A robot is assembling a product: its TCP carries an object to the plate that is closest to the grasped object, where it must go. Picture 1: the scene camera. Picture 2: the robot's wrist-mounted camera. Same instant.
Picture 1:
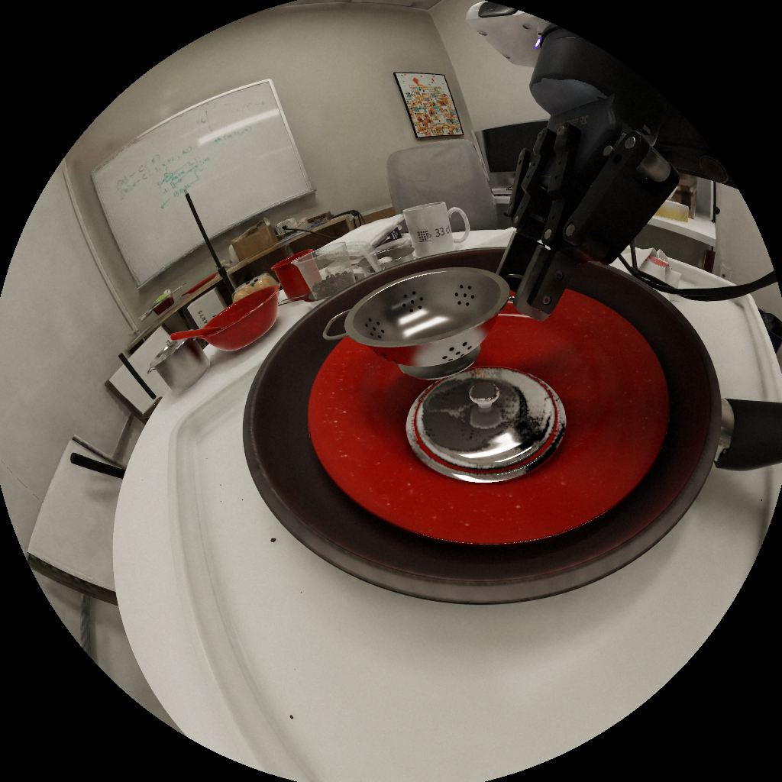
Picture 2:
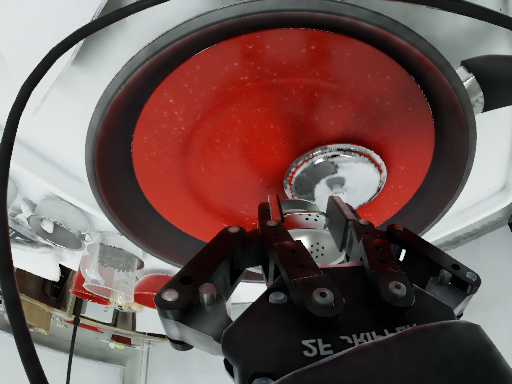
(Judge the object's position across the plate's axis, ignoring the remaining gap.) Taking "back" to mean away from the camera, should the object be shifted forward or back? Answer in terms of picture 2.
forward

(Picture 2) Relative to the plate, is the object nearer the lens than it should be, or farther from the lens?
Farther

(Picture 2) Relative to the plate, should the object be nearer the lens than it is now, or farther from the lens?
Nearer

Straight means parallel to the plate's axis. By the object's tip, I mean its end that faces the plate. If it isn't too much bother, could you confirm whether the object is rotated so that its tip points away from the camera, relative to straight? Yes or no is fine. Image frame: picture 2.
No

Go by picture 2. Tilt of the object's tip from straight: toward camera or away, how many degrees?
Toward, 1.9°

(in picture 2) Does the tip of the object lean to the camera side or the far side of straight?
It leans to the camera side, by 1.9°.
